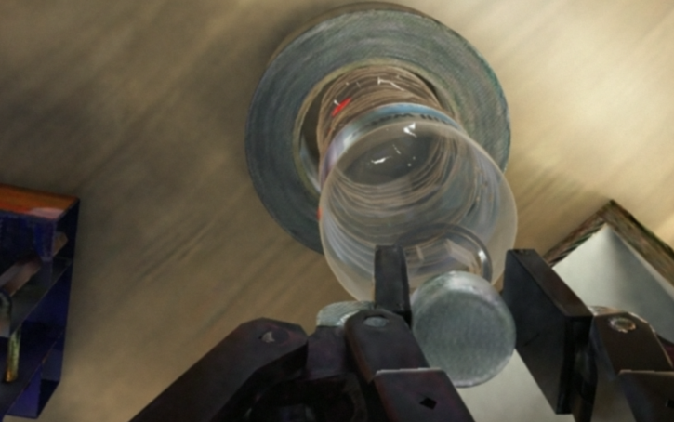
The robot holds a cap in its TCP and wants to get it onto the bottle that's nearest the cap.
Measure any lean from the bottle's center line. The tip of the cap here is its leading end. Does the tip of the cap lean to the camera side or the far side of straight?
It leans to the far side, by 2.0°.
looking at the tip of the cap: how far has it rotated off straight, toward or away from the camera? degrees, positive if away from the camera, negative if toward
+2.0°
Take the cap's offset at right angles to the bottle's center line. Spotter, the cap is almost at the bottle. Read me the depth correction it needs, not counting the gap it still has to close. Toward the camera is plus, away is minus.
+6 mm
